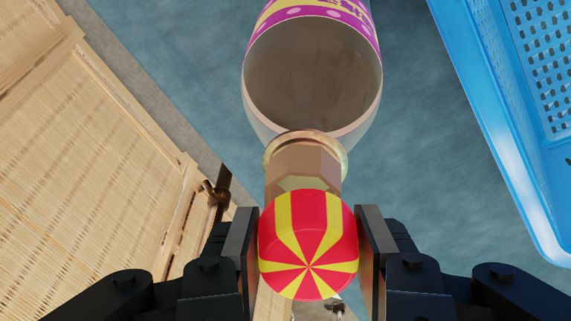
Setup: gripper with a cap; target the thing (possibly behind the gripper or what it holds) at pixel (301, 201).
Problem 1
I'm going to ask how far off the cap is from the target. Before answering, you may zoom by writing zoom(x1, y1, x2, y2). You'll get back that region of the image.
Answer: zoom(210, 100, 410, 300)
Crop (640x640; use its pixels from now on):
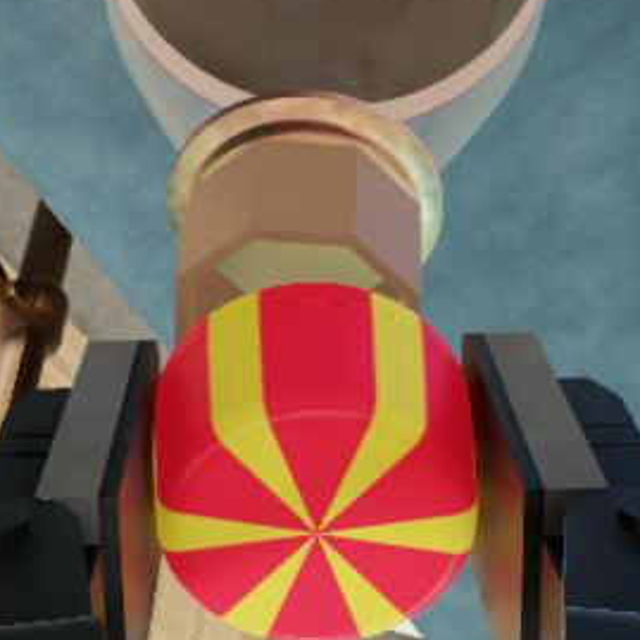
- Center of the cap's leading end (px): (311, 414)
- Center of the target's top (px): (294, 324)
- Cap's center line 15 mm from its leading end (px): (315, 511)
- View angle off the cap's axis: 36.5 degrees
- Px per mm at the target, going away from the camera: 7.3
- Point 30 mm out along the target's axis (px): (275, 564)
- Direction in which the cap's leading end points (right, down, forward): [0.01, -0.47, 0.88]
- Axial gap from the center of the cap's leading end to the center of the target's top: 5 mm
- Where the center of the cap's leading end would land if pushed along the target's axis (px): (313, 378)
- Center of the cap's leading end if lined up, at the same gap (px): (291, 360)
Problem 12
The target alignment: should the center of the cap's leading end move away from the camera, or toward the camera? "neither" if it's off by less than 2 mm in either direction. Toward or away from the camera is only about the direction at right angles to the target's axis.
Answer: Toward
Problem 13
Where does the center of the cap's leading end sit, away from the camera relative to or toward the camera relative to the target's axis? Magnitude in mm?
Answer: Away, 7 mm
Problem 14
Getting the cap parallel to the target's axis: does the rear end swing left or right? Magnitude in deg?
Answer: Left, 3.6 degrees
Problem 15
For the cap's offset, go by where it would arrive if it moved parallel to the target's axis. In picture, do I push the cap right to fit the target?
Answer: No
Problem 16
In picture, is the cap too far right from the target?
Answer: Yes
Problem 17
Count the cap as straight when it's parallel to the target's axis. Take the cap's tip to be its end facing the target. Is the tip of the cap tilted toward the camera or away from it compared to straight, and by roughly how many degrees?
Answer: Away from the camera, 9.9°
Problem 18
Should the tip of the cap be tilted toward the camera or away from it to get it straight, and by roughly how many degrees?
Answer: Toward the camera, 9.9°
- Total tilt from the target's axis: 10.5 degrees
